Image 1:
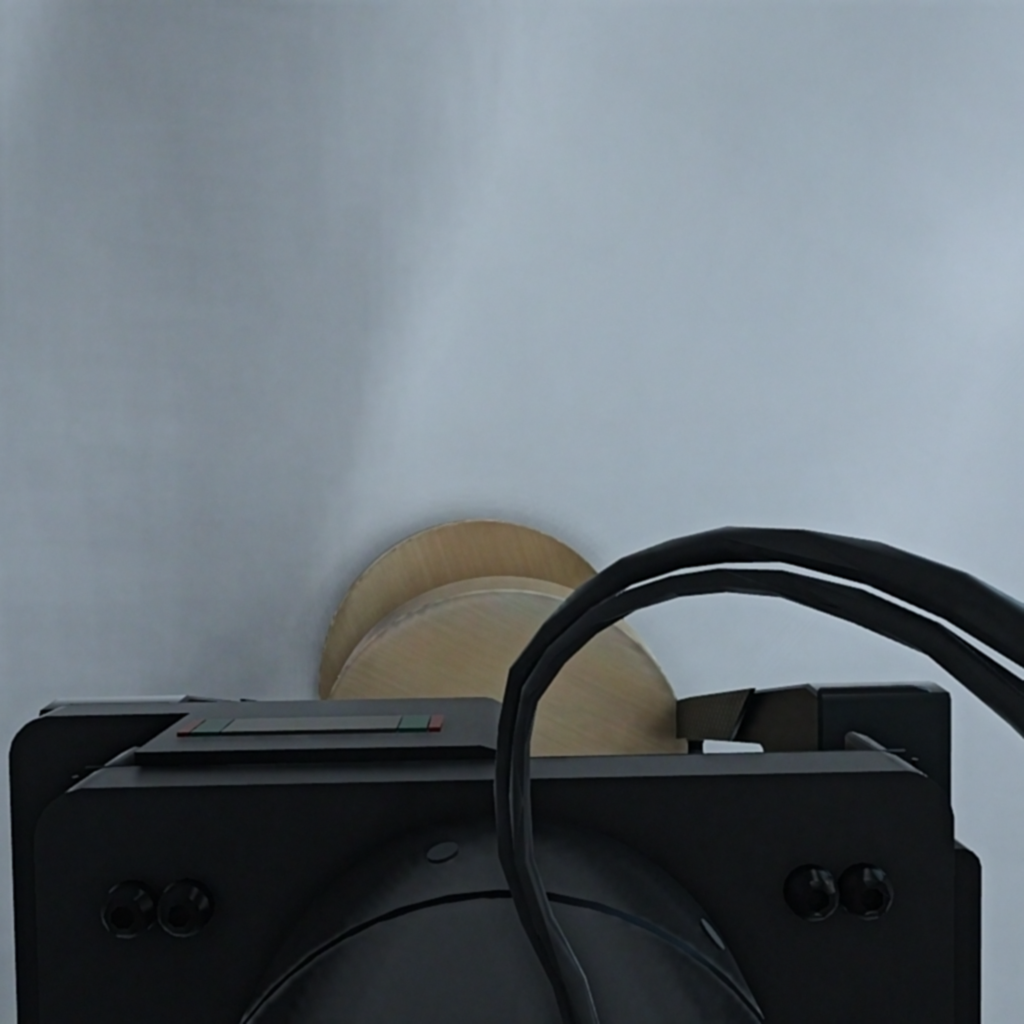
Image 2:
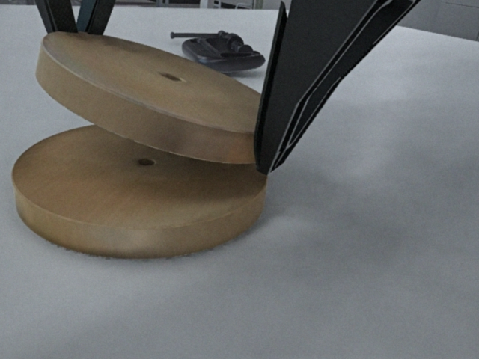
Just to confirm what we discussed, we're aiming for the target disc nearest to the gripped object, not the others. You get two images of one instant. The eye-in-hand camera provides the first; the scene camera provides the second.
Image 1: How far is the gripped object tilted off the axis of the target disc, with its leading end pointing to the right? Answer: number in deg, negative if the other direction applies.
11.3

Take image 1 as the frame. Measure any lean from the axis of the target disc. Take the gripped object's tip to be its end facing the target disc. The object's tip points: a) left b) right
b

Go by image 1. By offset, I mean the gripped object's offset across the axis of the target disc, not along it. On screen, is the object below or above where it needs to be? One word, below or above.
below

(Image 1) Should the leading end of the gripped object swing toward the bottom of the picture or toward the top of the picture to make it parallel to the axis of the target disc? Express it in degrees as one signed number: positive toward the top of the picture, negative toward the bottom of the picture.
-10.0

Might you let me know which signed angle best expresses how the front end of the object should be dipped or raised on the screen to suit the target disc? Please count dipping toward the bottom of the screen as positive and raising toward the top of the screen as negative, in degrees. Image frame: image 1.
+10.0°

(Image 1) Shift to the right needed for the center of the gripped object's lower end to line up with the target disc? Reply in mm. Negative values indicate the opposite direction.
-1

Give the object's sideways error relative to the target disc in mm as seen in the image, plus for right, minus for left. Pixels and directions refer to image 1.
+1 mm
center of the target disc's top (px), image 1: (484, 679)
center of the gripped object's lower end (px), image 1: (502, 744)
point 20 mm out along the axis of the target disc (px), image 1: (498, 700)
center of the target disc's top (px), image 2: (146, 161)
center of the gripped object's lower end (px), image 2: (165, 105)
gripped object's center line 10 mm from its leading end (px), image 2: (173, 80)
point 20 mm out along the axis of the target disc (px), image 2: (147, 109)
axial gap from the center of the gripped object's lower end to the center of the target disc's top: 19 mm
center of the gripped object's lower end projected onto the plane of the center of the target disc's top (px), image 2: (164, 151)
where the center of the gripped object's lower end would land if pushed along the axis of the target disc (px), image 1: (488, 720)
